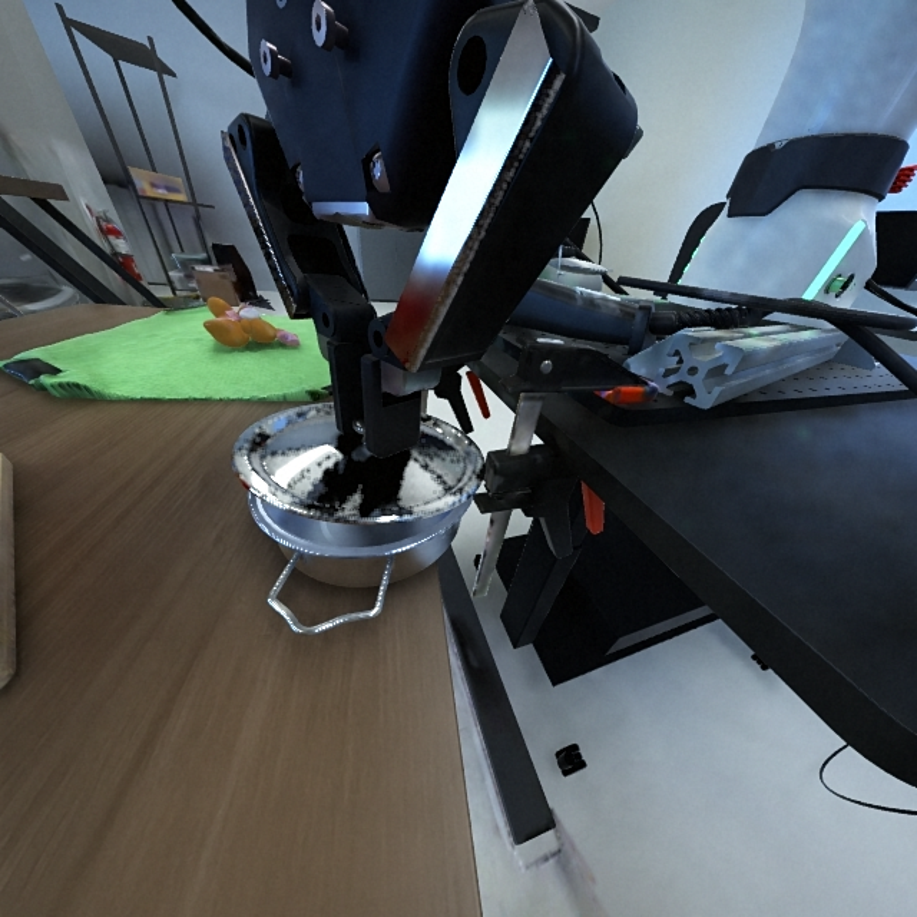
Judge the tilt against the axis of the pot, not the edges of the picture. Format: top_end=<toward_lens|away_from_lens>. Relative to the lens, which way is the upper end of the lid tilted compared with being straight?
top_end=away_from_lens
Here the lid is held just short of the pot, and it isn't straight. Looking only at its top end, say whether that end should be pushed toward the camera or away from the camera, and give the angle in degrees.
Toward the camera, 5°
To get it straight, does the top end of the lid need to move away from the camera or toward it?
Toward
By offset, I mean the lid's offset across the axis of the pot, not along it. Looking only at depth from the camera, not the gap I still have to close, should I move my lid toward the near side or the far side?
Toward the far side.
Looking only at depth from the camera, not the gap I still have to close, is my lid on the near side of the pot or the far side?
It's on the near side.
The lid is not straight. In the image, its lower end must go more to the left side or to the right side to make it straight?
right
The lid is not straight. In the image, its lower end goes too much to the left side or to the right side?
left
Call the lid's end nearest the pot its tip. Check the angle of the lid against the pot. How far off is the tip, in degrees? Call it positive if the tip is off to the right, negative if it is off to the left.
-7°
